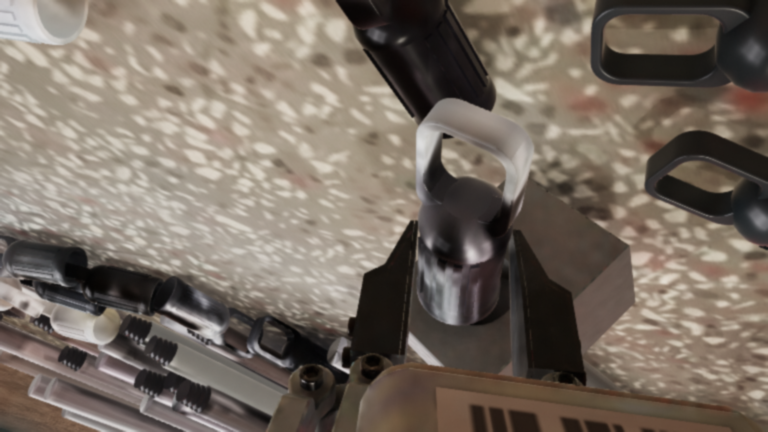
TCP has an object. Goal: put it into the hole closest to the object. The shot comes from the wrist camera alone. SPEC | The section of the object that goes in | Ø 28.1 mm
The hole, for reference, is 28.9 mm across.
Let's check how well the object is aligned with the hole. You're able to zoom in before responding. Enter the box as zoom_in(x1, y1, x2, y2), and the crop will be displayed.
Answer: zoom_in(220, 0, 640, 420)
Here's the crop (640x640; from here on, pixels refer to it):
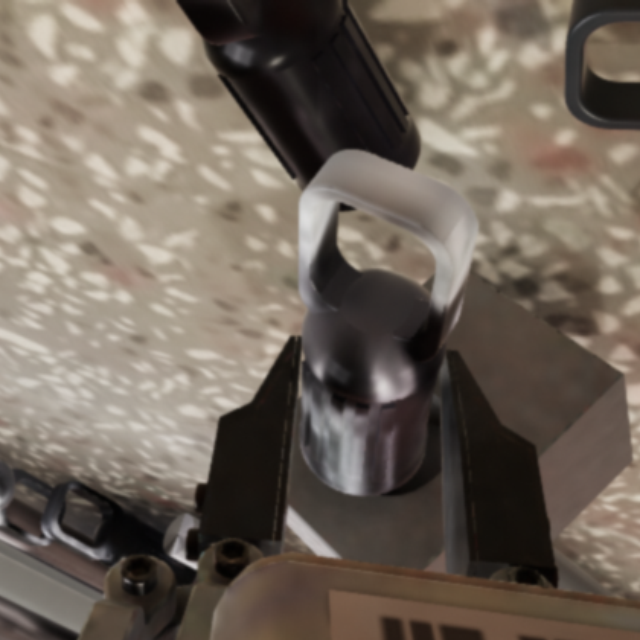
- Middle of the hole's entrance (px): (394, 438)
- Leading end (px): (362, 440)
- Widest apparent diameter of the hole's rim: 125 px
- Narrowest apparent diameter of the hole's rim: 106 px
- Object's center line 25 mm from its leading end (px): (369, 379)
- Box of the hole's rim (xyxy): [335, 385, 455, 495]
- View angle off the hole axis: 31 degrees
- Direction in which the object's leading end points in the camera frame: [0.03, 0.58, 0.82]
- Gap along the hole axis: 13.6 mm
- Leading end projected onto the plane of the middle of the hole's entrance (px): (376, 468)
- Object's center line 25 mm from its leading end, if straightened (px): (331, 382)
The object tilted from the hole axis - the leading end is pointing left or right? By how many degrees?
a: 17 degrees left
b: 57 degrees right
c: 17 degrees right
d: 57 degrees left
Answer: a
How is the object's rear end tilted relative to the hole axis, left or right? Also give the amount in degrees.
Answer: 17 degrees right
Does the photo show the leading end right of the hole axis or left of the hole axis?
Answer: Left
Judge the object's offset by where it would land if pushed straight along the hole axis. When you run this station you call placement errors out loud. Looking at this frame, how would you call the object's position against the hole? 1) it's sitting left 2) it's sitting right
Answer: 1
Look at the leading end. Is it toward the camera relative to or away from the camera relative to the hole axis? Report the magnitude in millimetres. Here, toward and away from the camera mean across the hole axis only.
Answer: 5.0 mm toward
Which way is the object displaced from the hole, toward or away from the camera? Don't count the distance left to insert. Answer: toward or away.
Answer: toward
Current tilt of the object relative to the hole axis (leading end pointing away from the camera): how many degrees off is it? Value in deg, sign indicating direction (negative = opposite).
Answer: 6
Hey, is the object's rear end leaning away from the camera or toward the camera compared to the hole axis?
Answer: Toward
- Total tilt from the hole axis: 18 degrees
